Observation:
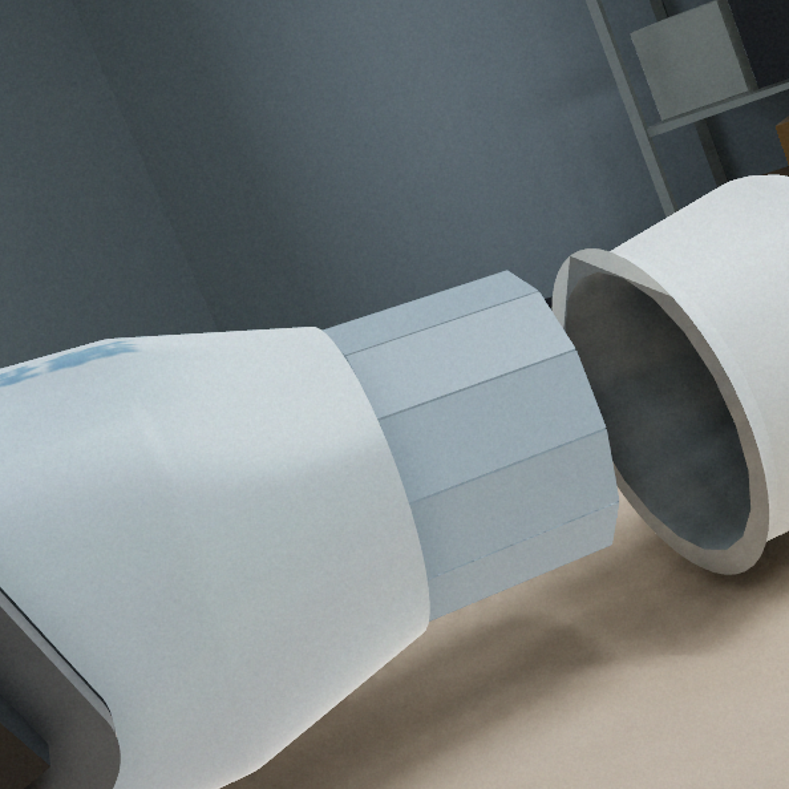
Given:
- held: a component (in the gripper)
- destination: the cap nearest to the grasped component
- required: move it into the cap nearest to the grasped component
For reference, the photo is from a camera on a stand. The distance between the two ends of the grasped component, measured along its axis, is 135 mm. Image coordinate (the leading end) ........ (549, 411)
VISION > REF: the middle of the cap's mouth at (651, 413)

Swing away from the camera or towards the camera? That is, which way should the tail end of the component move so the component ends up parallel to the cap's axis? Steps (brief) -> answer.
If it were straight, the component would be seen about 69° from end-on
It's seen about 72° from end-on
Its tail end leans 72 - 69 = 3° away from the camera, so its leading end points towards the camera
So: towards

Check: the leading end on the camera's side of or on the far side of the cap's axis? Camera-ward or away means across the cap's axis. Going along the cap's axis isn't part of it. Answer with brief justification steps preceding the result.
Leading end at (549, 411), cap at (651, 413)
Gap along the axis ≈ 9.5 mm
Pushed straight in, it lands at (619, 375)
Its miss has a component of 10.8 px away from the camera
Scale that way ≈ 3.71 px/mm
Offset = 10.8 / 3.71 = 2.9 mm
So: far side

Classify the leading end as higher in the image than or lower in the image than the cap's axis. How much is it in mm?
5.5 mm higher

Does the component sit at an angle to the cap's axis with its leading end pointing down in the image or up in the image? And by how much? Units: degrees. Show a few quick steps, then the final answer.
Leading end at (549, 411)
50 mm back along its center line: (85, 579)
If it were straight, that would be at (110, 639)
The difference has a component of 65.9 px up in the image
At about 10.45 px/mm, that's 65.9 / 10.45 = 6.3 mm
Its tail end leans asin(6.3 / 50) = 7° that way, so its leading end points down in the image
So: 7° down

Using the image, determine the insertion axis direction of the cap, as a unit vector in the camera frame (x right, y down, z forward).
[0.80, -0.40, 0.44]

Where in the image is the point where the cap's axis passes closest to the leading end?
(581, 451)

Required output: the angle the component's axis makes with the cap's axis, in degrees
8
